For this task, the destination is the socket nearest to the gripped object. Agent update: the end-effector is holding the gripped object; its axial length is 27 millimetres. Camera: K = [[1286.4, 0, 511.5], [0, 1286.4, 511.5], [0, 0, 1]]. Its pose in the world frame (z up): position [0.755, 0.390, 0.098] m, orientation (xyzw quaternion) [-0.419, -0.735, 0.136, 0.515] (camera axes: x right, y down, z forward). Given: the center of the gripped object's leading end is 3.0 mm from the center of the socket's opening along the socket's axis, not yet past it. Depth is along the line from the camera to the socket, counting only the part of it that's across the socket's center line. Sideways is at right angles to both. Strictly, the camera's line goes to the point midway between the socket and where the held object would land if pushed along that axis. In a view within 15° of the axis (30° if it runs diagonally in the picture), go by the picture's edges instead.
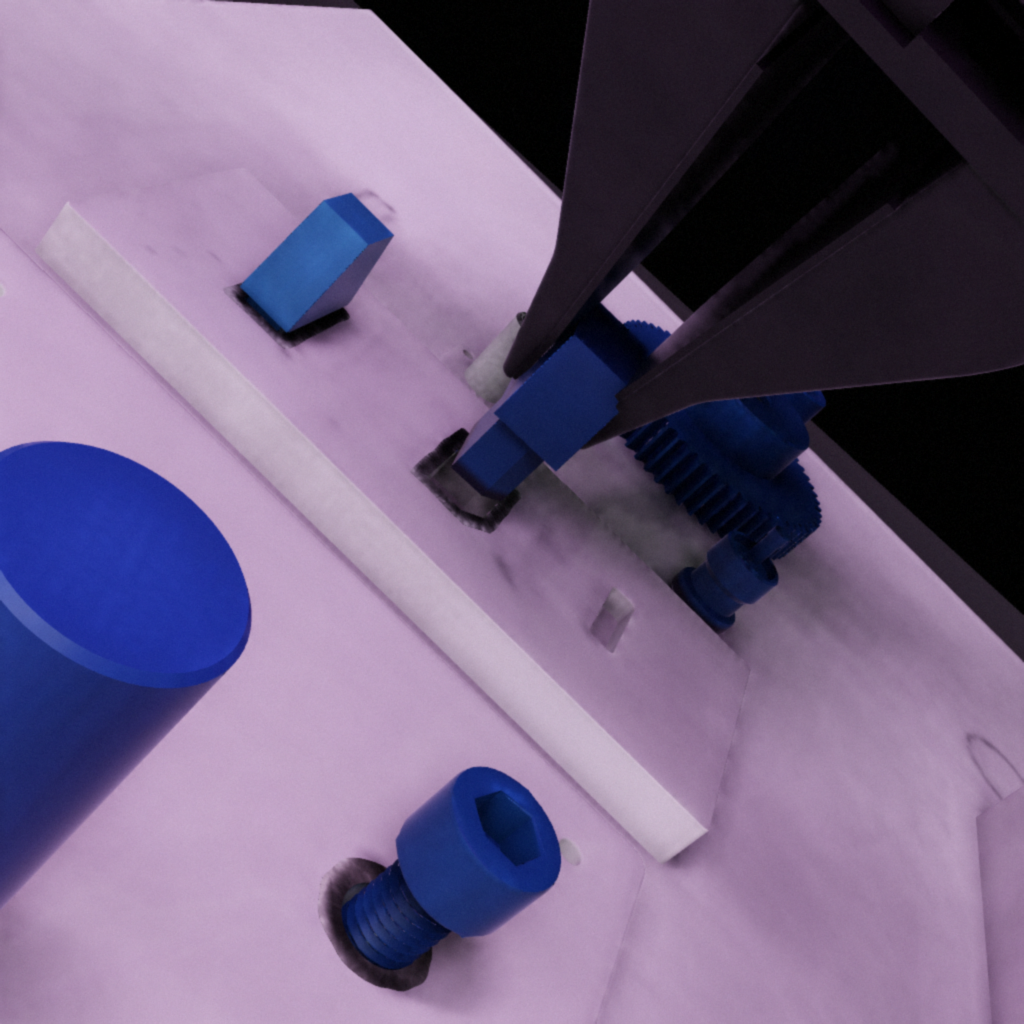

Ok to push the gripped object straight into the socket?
Yes. It's lined up and straight, so guide it straight in.

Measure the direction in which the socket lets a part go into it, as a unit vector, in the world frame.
[0.00, 0.00, -1.00]

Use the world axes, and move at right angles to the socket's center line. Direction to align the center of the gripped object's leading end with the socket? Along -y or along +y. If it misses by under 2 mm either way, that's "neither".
neither

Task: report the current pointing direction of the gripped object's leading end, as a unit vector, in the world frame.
[0.03, -0.03, -1.00]

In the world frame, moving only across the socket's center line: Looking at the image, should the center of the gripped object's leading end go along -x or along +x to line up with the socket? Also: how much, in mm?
0.5 mm +x
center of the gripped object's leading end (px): (485, 465)
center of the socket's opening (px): (472, 481)
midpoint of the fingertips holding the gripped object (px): (562, 383)
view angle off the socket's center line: 64°
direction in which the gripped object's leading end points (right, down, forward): [-0.67, 0.62, 0.40]
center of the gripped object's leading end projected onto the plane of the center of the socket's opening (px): (472, 479)
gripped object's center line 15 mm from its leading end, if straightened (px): (552, 397)
